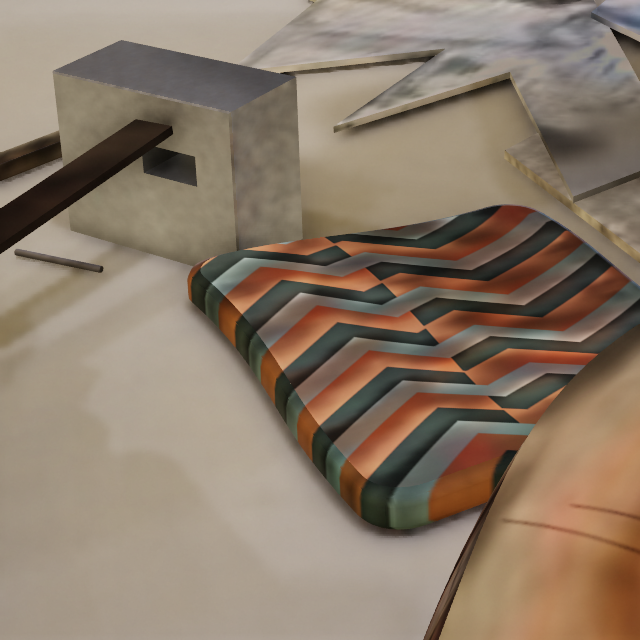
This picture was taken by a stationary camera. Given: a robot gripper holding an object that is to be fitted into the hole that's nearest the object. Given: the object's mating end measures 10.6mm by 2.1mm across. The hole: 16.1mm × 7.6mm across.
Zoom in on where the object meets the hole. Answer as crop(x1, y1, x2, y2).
crop(40, 20, 230, 210)
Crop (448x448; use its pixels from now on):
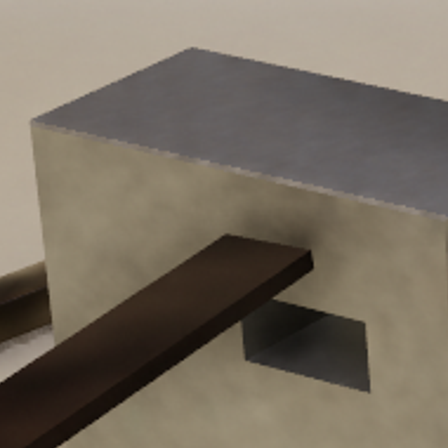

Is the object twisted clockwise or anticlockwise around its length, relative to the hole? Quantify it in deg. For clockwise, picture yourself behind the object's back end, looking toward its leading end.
1° anticlockwise

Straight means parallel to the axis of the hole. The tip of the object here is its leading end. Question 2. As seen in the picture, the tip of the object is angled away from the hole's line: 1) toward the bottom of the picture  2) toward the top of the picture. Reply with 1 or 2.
2

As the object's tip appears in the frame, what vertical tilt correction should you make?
Tip tilted down

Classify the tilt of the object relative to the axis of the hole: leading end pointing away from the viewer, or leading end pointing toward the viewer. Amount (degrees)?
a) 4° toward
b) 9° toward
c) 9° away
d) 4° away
a

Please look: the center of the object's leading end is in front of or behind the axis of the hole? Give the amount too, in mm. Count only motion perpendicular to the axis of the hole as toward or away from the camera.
3.3 mm in front

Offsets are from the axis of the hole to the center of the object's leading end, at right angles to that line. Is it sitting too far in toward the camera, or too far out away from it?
Too far in toward the camera
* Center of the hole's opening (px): (304, 341)
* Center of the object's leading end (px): (271, 250)
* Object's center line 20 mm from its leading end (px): (139, 340)
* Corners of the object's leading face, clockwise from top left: (229, 231), (311, 249), (314, 269), (233, 250)
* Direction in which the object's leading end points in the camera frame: [0.56, -0.51, 0.65]
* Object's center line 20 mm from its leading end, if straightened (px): (138, 319)
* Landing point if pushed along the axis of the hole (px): (278, 246)
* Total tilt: 7°
